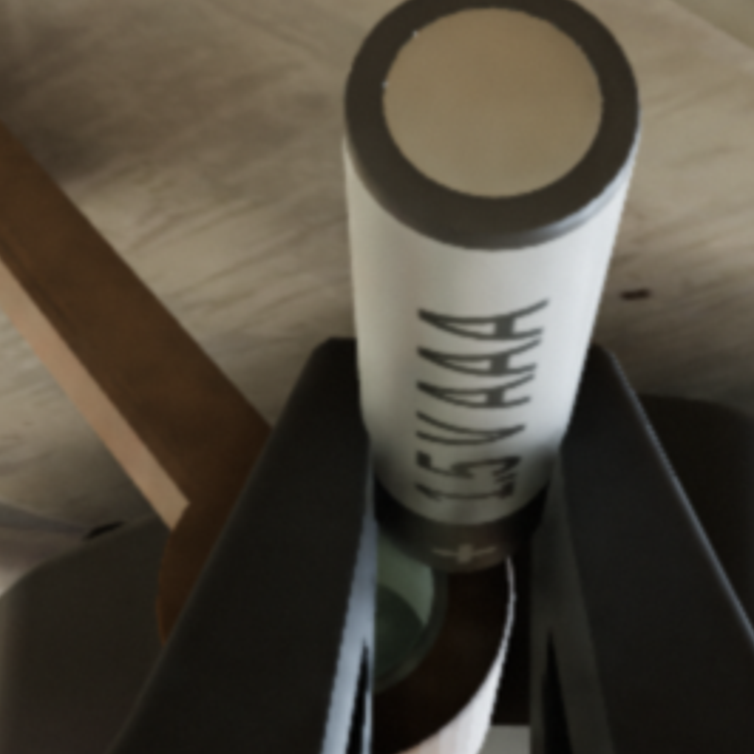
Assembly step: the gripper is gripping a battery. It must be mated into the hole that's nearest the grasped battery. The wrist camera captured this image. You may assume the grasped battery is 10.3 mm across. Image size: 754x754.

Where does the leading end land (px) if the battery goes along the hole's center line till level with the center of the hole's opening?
[455, 523]

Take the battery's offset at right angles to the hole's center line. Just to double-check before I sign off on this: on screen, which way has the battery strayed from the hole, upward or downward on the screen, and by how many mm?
Upward, 4.1 mm

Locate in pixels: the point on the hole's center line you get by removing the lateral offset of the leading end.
[330, 562]

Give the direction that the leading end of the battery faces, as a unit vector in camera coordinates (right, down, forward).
[-0.03, 0.38, 0.92]

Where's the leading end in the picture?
[457, 493]

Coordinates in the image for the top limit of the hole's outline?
[338, 495]

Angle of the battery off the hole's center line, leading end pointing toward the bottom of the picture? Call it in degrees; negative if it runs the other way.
1

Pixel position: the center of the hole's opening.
[335, 589]

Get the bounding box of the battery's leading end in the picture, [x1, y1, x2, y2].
[370, 411, 544, 578]

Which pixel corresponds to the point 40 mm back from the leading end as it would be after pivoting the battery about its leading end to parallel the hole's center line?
[481, 169]

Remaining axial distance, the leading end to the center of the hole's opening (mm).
Unclear from nearly end-on: probably 0 to 9 mm. A look from the side would settle it.
